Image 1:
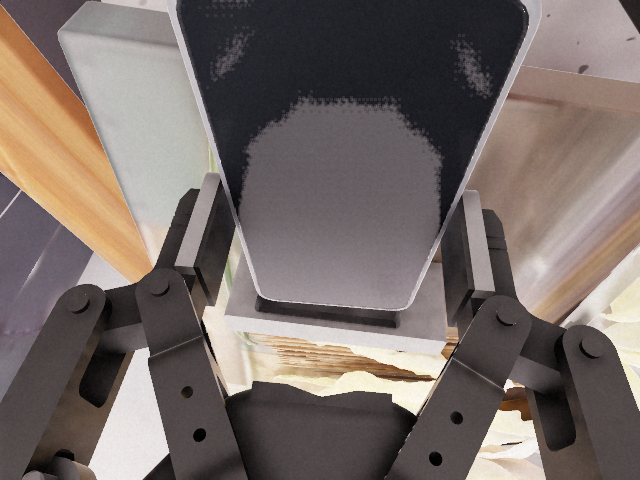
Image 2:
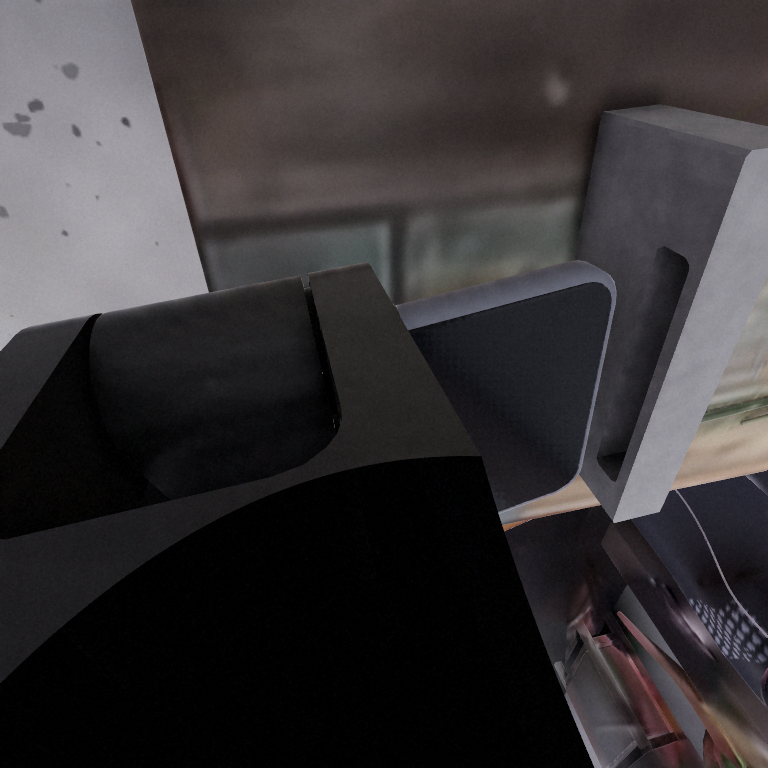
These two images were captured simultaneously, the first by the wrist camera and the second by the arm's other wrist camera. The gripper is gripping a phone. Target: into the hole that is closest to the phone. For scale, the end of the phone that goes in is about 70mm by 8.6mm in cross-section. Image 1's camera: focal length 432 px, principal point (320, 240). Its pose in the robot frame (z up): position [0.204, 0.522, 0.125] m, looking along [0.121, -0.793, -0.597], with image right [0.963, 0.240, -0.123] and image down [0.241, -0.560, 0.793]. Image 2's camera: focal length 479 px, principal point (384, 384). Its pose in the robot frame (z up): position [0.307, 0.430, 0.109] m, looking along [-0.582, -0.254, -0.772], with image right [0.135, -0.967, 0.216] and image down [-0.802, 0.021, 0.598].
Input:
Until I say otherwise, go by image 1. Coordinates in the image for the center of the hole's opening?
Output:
(327, 310)
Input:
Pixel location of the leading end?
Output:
(333, 298)
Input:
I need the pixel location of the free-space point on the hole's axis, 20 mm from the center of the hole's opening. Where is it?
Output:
(329, 290)
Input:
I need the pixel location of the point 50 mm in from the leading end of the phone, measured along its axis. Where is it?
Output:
(336, 244)
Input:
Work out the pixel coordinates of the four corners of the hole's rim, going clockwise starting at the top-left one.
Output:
(257, 292), (400, 309), (400, 329), (253, 311)
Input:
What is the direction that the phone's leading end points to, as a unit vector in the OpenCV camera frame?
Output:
[0.00, 0.51, 0.86]
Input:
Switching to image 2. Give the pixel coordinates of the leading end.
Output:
(589, 385)
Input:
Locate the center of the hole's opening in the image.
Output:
(633, 381)
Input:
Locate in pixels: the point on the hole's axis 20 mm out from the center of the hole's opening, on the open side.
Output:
(564, 395)
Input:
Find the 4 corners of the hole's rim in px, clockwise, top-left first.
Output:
(659, 243), (692, 261), (615, 485), (595, 460)
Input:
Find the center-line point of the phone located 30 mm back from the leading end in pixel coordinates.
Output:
(484, 418)
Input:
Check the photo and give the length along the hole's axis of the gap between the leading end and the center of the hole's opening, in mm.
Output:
13 mm
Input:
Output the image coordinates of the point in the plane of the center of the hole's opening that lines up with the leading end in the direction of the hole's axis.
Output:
(636, 376)
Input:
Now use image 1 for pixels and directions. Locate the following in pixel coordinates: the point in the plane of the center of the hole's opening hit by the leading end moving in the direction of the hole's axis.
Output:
(331, 311)
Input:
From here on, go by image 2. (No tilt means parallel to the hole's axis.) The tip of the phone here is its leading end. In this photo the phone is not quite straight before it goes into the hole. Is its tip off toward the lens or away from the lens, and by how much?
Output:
Away from the lens, 4°
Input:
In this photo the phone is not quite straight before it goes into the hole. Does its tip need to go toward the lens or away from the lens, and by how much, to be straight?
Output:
Toward the lens, 4°
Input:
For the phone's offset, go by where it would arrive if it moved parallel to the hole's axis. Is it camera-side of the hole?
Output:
Yes.
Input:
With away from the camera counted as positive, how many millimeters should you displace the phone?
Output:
2 mm
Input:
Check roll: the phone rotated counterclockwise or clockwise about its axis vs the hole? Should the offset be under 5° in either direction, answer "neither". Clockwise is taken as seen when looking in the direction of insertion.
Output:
neither
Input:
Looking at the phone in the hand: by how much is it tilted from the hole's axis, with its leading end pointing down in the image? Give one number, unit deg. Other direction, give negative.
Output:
-5
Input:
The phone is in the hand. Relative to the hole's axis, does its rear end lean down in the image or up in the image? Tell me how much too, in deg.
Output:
Down, 5°
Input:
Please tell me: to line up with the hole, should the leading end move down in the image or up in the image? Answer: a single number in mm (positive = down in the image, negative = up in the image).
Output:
1
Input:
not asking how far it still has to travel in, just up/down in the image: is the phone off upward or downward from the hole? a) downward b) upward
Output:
b
